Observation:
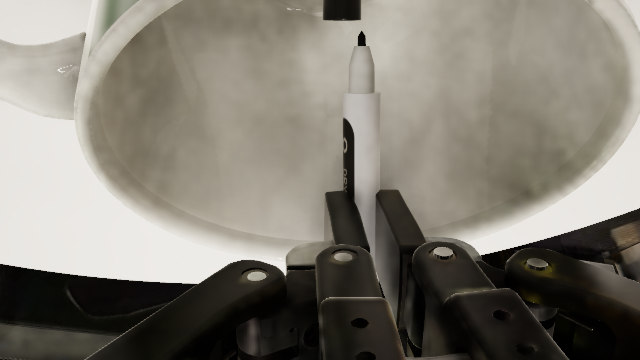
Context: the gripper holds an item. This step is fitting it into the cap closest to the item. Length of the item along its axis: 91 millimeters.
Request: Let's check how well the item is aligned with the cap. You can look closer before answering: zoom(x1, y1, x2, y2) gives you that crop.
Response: zoom(280, 0, 440, 160)
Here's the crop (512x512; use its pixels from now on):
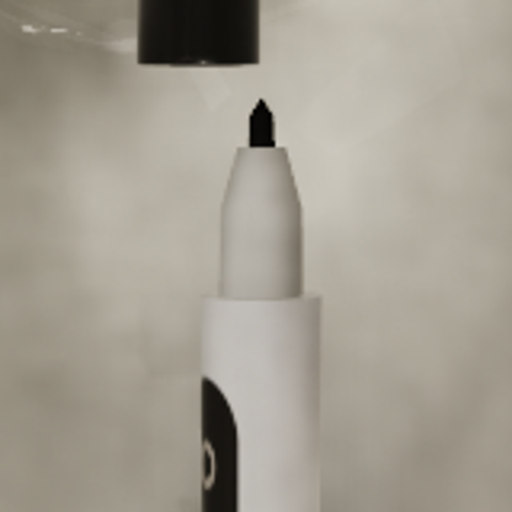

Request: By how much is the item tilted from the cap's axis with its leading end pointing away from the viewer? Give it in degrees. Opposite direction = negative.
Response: 1
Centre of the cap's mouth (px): (198, 65)
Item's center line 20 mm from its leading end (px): (260, 343)

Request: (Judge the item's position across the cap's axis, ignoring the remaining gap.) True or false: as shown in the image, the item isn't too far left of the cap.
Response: True

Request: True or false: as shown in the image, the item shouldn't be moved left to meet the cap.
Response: False

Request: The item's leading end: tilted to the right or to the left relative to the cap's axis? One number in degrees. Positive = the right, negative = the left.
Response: -1
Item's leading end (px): (261, 96)
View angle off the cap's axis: 89°
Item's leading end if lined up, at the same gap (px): (198, 96)
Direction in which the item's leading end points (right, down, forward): [-0.01, -0.98, -0.22]
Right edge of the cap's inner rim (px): (243, 65)
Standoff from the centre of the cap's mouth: 2.5 mm
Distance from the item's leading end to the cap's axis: 6.1 mm
